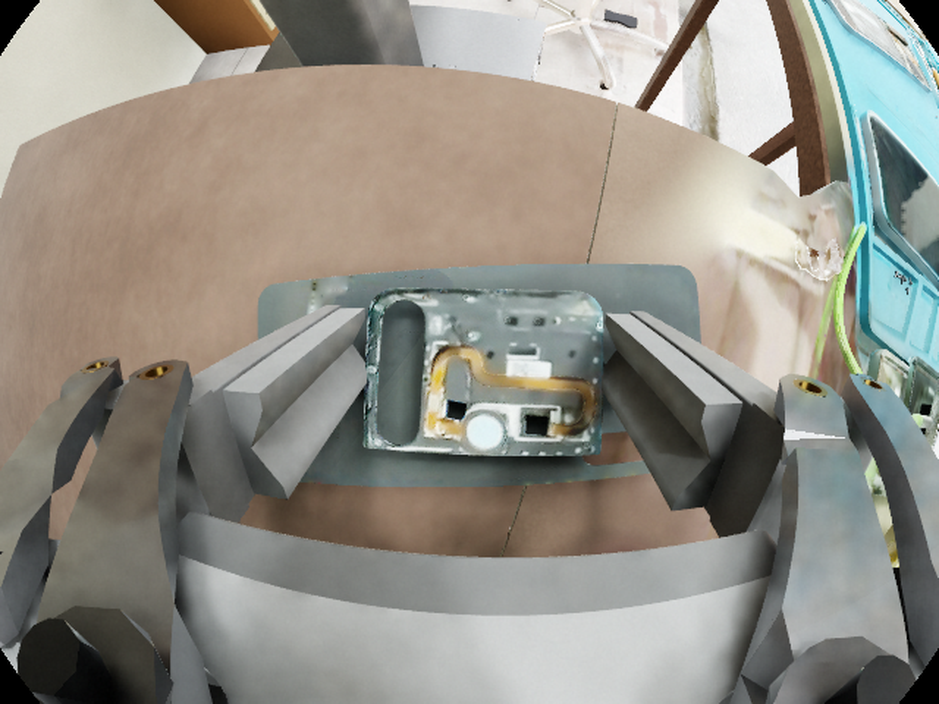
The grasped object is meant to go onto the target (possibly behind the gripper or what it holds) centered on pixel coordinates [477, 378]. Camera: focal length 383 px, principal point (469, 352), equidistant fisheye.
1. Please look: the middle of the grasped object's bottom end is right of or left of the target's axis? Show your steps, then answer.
Leading end at (483, 371), target at (477, 378)
Gap along the axis ≈ 9.9 mm
Pushed straight on, it lands at (484, 369)
Its miss has a component of 6.3 px right
Scale that way ≈ 3.25 px/mm
Offset = 6.3 / 3.25 = 1.9 mm
Answer: right

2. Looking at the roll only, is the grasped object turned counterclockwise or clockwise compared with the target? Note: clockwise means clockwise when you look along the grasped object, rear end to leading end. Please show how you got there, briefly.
Across its leading end, its midline runs from (365, 368) to (602, 373)
Matched to the target, that would run from (365, 375) to (602, 366)
So it's rolled about 4° clockwise
Answer: clockwise

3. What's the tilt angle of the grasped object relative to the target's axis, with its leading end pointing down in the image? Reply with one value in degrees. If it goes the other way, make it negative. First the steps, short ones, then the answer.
Leading end at (483, 371)
10 mm back along its center line: (483, 370)
If it were straight, that would be at (483, 373)
The difference has a component of 2.9 px up in the image
At about 3.9 px/mm, that's 2.9 / 3.9 = 0.7 mm
Its rear end leans asin(0.7 / 10) = 4° that way, so its leading end points down in the image
Answer: +4

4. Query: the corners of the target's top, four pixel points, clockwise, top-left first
(256, 284), (695, 264), (699, 467), (268, 480)

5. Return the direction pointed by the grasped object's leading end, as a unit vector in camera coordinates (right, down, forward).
[0.05, 0.07, 1.00]
